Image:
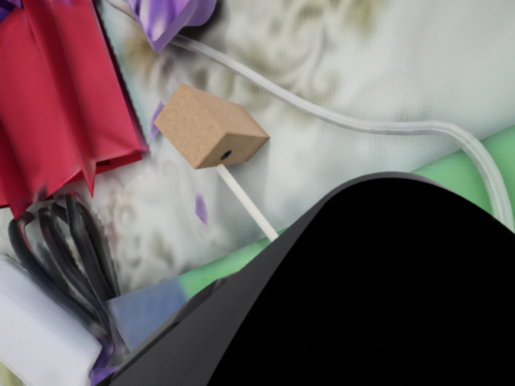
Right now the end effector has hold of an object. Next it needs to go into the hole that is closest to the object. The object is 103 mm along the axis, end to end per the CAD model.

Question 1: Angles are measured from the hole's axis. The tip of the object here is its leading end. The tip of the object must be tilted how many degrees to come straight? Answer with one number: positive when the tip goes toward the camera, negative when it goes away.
+8.6°
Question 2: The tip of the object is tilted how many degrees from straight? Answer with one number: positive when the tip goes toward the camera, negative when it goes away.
-8.6°
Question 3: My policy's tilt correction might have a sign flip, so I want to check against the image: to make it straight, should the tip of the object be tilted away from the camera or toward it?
The tip should be tilted toward the camera.
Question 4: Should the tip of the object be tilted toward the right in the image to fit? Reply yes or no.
no
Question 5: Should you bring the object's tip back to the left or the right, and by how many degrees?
The left, 3.4°
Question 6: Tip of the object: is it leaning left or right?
Right.
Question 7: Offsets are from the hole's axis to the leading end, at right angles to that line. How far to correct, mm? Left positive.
-5.8 mm
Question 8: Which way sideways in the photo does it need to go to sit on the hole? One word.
right
